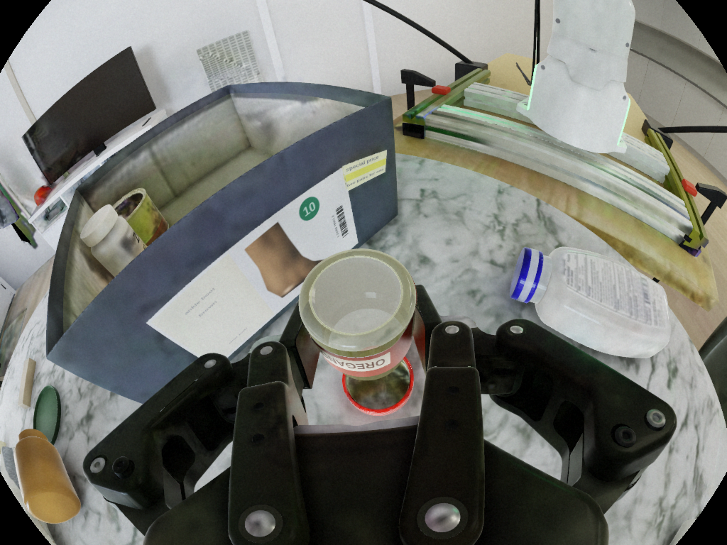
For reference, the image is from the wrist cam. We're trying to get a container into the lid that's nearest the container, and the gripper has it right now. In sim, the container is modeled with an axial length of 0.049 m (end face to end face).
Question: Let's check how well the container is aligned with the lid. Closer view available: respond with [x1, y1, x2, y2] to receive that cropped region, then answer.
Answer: [260, 260, 440, 440]
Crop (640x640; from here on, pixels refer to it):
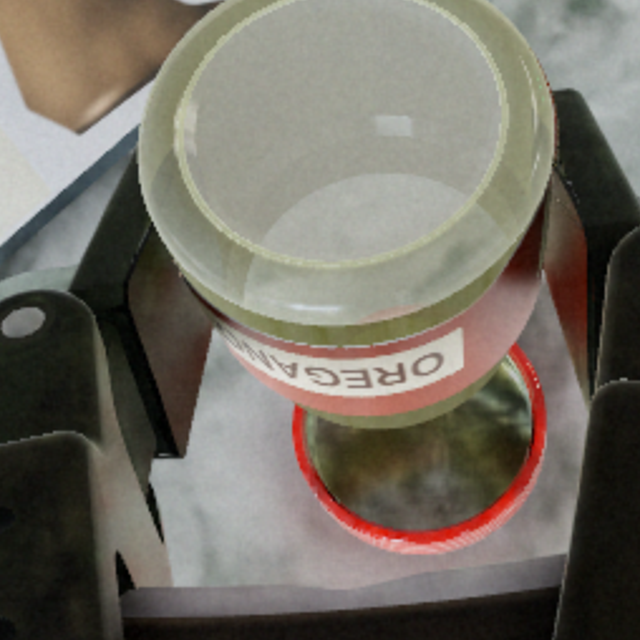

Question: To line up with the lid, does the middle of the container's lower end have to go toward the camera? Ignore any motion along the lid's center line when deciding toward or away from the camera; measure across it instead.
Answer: yes

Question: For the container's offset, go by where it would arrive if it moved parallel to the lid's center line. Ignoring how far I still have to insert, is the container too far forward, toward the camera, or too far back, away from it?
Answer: It's too far back.

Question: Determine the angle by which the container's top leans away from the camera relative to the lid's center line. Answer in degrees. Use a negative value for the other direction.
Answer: 0

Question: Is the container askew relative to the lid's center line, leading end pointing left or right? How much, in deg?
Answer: left, 1 deg

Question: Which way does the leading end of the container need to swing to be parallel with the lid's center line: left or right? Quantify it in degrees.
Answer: right, 1 deg
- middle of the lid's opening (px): (417, 418)
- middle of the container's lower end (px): (381, 294)
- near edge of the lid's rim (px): (452, 529)
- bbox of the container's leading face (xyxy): [243, 173, 521, 428]
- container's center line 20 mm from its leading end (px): (366, 234)
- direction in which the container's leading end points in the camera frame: [0.10, 0.59, 0.80]
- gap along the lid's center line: 35.4 mm
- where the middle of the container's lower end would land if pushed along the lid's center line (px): (404, 371)
